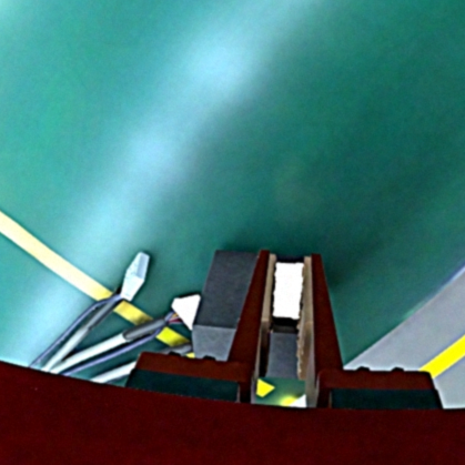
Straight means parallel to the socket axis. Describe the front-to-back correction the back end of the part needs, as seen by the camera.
Leaning toward the camera
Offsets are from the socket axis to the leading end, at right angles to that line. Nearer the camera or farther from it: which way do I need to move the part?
Nearer the camera.
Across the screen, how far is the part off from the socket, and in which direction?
2.1 mm to the left
